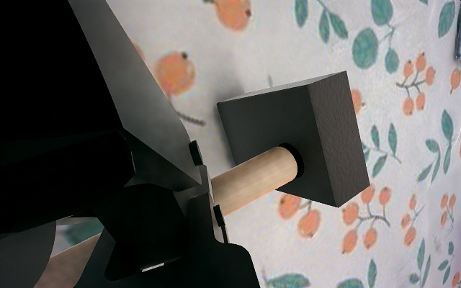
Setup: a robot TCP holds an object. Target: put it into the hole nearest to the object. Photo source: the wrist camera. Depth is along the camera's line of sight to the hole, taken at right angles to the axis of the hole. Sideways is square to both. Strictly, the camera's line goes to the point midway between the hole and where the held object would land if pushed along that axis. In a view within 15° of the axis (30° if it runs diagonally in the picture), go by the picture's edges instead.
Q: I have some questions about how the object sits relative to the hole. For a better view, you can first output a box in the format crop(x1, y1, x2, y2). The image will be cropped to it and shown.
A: crop(210, 90, 330, 210)
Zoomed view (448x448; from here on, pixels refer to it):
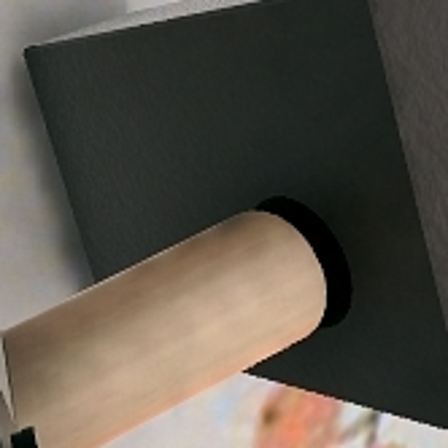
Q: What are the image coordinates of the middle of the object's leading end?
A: [297, 261]
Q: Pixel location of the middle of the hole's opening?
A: [297, 262]
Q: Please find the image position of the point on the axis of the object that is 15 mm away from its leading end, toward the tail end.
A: [194, 314]
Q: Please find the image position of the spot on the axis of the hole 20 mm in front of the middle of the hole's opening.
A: [168, 330]
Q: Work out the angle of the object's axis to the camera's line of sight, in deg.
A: 58
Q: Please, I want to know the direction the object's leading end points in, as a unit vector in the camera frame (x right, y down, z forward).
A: [0.85, -0.37, 0.38]
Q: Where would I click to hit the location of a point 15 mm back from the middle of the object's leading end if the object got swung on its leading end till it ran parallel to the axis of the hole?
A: [198, 312]
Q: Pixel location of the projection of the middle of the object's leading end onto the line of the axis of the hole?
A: [283, 270]
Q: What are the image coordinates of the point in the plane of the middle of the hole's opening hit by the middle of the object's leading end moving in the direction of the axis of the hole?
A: [311, 254]
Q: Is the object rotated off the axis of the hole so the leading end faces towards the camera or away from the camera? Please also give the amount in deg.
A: 4 deg towards
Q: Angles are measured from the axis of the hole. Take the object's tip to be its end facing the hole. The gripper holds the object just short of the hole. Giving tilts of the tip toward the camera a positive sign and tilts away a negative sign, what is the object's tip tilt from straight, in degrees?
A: +4°
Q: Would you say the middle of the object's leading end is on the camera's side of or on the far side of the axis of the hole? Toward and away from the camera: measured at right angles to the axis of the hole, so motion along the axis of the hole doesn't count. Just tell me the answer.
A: camera's side
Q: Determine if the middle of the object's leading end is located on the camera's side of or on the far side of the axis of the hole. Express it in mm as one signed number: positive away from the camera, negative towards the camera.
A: -3.2
